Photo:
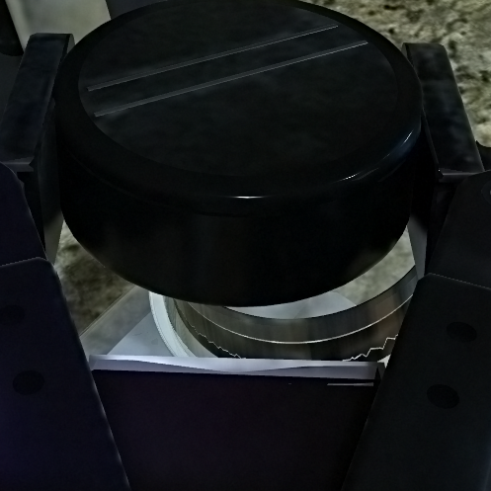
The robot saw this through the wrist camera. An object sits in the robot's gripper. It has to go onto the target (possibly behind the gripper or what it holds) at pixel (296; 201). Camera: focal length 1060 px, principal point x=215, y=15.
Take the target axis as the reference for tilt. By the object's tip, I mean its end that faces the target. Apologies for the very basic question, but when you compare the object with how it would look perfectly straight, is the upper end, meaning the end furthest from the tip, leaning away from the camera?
Yes
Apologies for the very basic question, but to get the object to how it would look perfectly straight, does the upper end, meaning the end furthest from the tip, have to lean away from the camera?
No
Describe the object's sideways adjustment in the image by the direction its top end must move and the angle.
Left, 10°
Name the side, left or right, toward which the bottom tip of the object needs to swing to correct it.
right
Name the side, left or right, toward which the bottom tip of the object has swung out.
left
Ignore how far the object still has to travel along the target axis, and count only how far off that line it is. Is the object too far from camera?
No
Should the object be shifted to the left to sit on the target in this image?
No
